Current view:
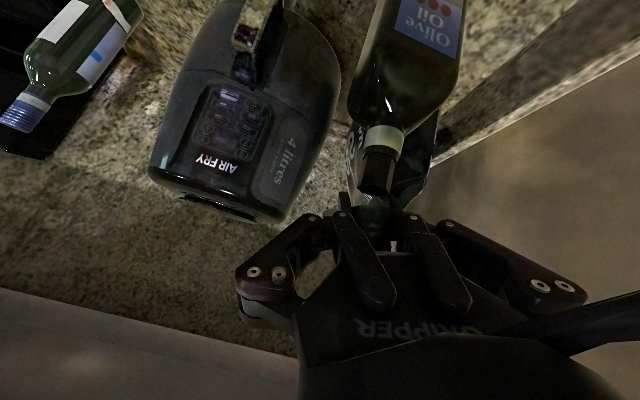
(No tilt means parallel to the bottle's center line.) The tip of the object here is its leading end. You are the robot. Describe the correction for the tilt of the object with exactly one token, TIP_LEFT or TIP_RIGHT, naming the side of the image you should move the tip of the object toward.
TIP_RIGHT

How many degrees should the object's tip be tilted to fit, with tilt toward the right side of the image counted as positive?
13°

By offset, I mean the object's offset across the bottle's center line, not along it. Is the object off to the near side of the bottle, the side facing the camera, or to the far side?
near

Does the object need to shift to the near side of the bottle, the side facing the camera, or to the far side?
far
